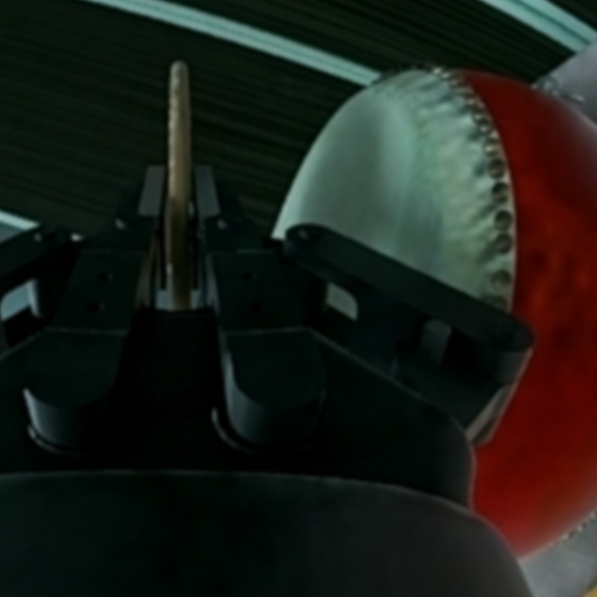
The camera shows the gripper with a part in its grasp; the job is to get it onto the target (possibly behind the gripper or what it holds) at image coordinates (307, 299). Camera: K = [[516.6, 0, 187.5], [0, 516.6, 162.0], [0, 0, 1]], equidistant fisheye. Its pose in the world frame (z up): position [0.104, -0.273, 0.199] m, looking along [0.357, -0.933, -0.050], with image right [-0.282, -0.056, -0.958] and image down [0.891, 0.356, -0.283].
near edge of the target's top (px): [425, 327]
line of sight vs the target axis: 70°
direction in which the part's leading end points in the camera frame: [1.00, -0.01, 0.02]
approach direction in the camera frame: [0.96, 0.28, 0.05]
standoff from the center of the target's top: 54.2 mm
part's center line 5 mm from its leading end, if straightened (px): [175, 258]

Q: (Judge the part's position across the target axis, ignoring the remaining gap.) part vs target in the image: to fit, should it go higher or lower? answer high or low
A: low

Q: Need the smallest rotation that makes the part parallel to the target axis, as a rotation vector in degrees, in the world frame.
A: [4, -16, 0]

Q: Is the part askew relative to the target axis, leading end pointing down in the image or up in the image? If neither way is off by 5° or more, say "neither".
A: up

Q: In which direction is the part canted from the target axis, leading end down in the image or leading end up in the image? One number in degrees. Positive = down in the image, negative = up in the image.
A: -16

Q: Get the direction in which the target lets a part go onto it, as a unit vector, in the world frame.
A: [0.00, 0.00, -1.00]

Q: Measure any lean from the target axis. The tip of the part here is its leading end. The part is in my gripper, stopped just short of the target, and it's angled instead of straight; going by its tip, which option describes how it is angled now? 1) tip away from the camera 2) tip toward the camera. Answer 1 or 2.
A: 2

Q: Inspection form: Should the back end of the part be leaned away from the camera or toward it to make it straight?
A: The back end should be leaned 5° toward the camera.

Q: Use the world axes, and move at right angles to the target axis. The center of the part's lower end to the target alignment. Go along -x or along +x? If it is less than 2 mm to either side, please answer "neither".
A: +x

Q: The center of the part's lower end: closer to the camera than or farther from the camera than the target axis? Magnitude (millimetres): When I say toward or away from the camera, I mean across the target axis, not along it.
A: Unclear from this view: somewhere between 7.0 mm closer and 3.0 mm farther. I'd look again from closer, or from another side.
